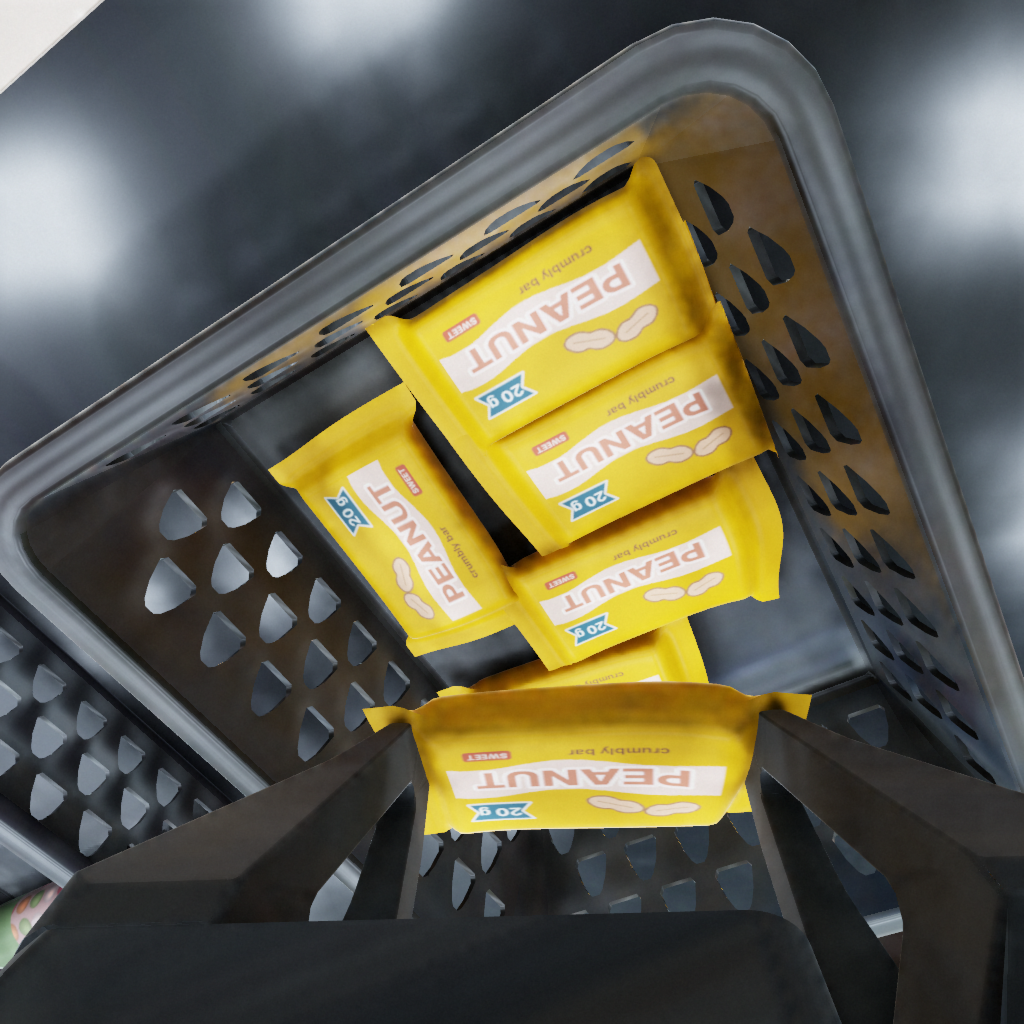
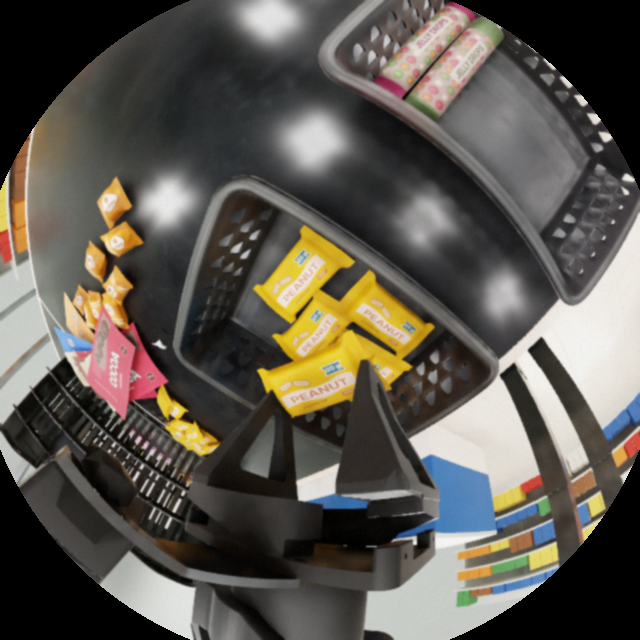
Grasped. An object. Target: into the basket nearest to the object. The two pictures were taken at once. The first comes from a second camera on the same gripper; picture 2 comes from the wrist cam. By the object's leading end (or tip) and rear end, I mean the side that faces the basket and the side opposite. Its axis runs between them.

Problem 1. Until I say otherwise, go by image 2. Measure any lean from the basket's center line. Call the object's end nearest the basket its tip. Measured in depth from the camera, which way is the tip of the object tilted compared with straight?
Away from the camera

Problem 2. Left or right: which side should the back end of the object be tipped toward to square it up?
Right

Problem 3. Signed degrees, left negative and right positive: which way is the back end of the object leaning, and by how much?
-4°

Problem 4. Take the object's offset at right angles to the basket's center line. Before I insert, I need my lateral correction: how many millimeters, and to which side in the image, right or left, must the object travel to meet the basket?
1.9 mm, left

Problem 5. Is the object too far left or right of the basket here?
right
